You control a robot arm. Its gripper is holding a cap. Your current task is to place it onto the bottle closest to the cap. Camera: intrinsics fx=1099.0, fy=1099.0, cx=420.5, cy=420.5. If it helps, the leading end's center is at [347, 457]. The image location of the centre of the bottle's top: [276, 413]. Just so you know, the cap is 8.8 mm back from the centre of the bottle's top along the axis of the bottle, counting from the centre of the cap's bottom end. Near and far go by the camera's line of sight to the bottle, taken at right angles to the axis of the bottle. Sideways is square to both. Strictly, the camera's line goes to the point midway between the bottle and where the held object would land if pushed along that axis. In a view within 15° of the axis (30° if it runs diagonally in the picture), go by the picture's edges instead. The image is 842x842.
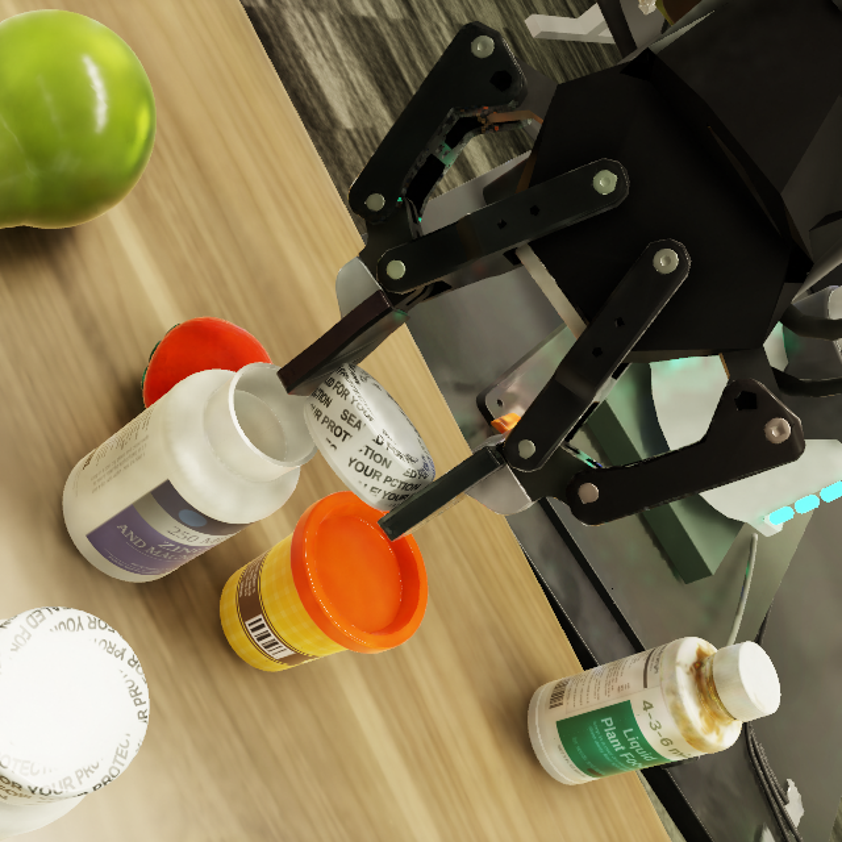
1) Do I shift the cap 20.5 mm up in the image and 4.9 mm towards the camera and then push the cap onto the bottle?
Not yet. Swing the cap's rear end 6° down in the image and 27° towards the camera, pivoting on its leading end. Then make that move, and push it straight on.
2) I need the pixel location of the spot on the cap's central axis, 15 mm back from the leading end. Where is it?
[388, 424]
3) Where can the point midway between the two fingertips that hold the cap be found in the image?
[335, 461]
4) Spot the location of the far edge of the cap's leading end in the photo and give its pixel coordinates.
[363, 448]
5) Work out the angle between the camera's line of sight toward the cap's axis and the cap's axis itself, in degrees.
74°
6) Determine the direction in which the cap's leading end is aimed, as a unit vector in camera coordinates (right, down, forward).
[-0.77, 0.60, 0.21]
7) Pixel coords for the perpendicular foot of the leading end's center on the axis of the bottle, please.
[296, 400]
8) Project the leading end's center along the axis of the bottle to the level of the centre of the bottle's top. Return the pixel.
[327, 469]
